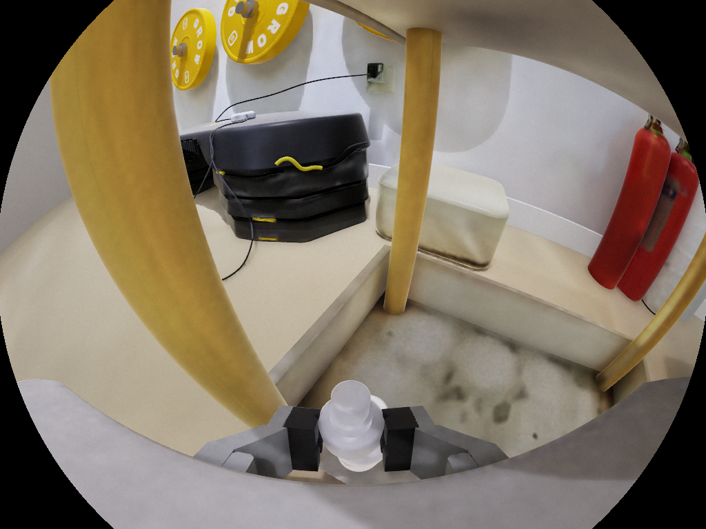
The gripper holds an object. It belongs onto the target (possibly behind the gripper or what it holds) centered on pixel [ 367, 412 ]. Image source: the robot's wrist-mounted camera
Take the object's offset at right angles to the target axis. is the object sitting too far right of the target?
no
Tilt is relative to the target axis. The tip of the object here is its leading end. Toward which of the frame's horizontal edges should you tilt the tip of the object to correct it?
Toward the top edge
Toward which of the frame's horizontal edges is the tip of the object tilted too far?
Toward the bottom edge
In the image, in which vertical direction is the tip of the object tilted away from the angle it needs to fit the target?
Down
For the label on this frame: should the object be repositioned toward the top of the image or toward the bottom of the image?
Top
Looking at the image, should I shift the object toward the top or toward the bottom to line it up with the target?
Shift it toward the top of the image.
